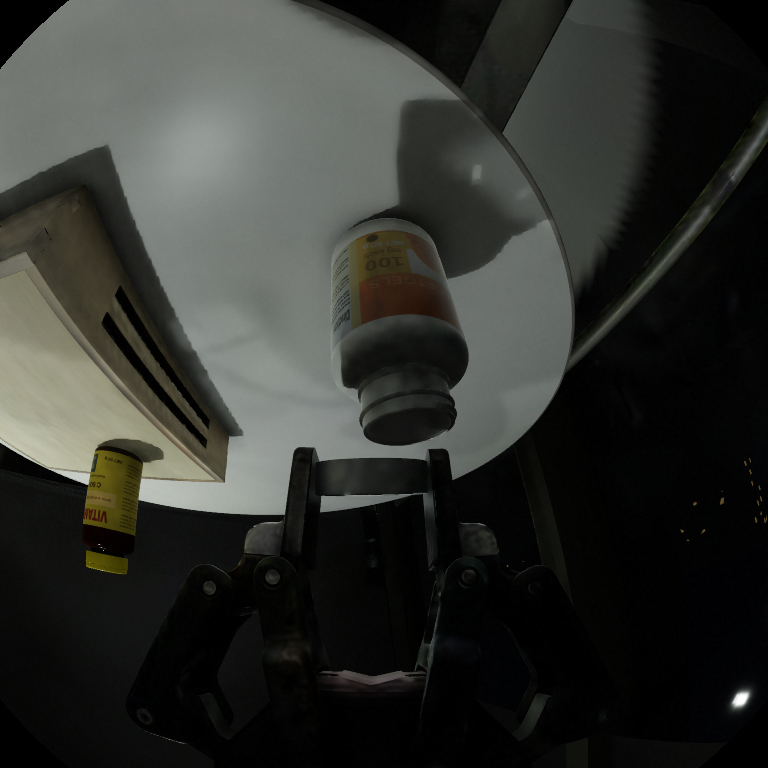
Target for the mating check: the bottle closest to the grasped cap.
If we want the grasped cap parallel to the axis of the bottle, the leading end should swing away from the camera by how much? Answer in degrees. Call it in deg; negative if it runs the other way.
12

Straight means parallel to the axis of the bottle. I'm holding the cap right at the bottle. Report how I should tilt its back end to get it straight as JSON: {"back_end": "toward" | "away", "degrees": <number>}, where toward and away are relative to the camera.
{"back_end": "toward", "degrees": 12}

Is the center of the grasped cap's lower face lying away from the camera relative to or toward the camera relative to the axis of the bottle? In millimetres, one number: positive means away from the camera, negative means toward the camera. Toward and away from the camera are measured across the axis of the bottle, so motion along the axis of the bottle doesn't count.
-1.4

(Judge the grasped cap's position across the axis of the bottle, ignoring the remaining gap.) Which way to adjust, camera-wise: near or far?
Far.
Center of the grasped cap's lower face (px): (371, 464)
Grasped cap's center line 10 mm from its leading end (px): (371, 492)
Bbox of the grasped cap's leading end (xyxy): [314, 457, 428, 469]
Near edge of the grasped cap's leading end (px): (365, 457)
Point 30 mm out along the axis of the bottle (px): (420, 508)
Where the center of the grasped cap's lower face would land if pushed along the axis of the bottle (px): (368, 432)
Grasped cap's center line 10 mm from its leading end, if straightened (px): (373, 491)
